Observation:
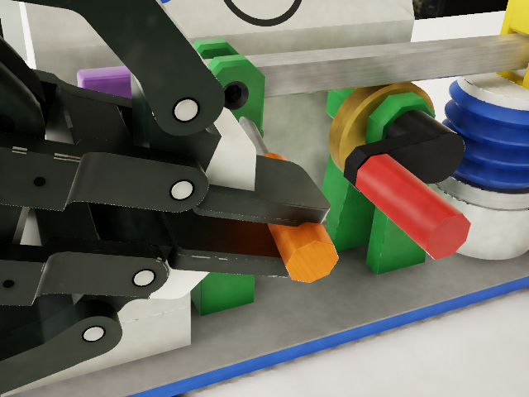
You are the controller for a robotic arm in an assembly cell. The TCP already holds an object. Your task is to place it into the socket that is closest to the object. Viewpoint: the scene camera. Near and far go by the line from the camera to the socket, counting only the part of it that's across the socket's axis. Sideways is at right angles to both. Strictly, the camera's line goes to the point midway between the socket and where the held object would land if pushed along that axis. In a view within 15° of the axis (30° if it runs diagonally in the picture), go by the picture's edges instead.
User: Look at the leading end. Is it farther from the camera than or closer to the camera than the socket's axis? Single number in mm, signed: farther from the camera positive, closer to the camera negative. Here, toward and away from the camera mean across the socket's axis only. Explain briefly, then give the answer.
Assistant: Leading end at (242, 119), socket at (234, 95)
Gap along the axis ≈ 5.6 mm
Pushed straight in, it lands at (236, 113)
Its miss has a component of 14.3 px farther from the camera
Scale that way ≈ 2.48 px/mm
Offset = 14.3 / 2.48 = 5.8 mm
So: 5.8

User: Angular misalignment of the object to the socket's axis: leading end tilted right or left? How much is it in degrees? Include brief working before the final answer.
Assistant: Leading end at (242, 119)
50 mm back along its center line: (284, 204)
If it were straight, that would be at (311, 192)
The difference has a component of 27.8 px left
At about 3.57 px/mm, that's 27.8 / 3.57 = 7.8 mm
Its tail end leans asin(7.8 / 50) = 9° that way, so its leading end points right
So: 9° right
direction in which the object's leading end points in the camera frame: [-0.26, -0.57, 0.78]
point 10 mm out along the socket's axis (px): (245, 107)
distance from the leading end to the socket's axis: 6.8 mm
